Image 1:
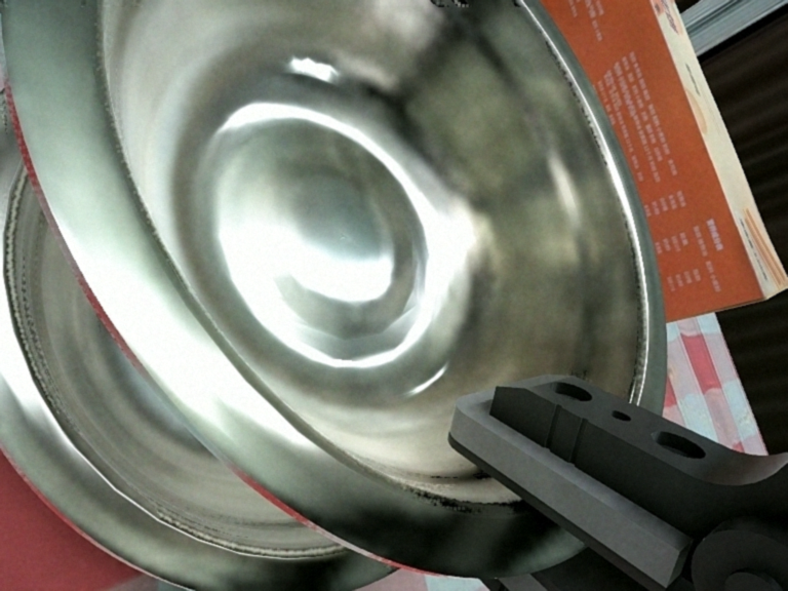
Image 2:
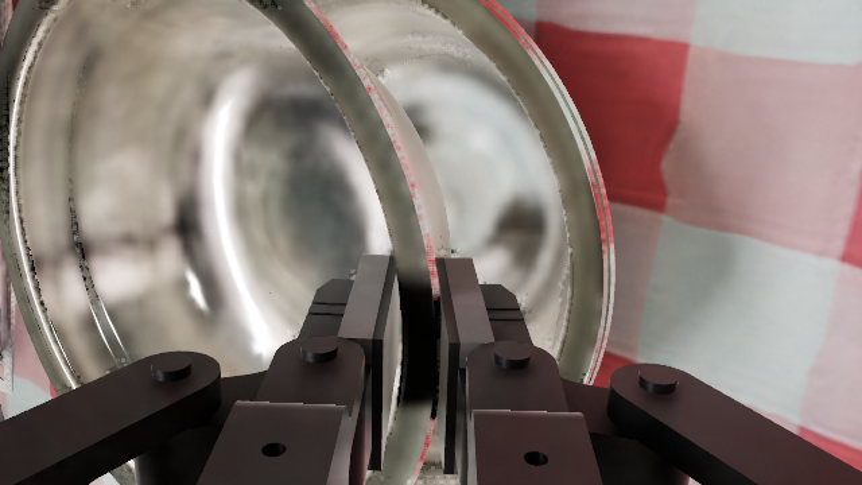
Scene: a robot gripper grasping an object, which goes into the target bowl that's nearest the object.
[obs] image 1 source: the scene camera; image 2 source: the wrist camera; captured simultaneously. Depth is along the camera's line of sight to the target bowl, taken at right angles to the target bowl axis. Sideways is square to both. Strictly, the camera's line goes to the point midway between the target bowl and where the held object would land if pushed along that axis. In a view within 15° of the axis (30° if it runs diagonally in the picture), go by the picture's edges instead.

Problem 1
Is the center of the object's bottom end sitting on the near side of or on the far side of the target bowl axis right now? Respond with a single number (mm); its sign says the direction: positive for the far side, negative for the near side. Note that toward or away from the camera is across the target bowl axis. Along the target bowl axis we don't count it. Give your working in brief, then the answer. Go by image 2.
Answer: Image 2: leading end at (319, 218), target bowl at (350, 236)
Image 1: leading end at (339, 239), target bowl at (329, 273)
Let g be the gap along the axis, d the offset away from image 2's camera, and s the offset downward in image 2
s ≈ -6.5 mm
In image 2 it looks 5.4 mm out along the axis: 0.71 g + 0.71 d + 0.02 s = 5.4
In image 1 it looks -5.8 mm across the axis (down is positive): -1.0 d + 0.03 s = -5.8
Solving: g = 2.2 mm, d = 5.6 mm
=> 5.6
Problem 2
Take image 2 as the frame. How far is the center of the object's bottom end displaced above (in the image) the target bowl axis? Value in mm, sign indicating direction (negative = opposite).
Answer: 6.5
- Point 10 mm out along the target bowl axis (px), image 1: (353, 258)
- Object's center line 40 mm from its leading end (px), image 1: (461, 157)
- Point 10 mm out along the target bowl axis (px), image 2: (321, 247)
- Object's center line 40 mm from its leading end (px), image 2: (184, 262)
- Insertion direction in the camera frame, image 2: [0.59, -0.25, 0.76]
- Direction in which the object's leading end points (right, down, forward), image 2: [0.59, -0.24, 0.77]
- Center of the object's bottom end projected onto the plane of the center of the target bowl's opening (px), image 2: (325, 216)
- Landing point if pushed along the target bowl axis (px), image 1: (334, 242)
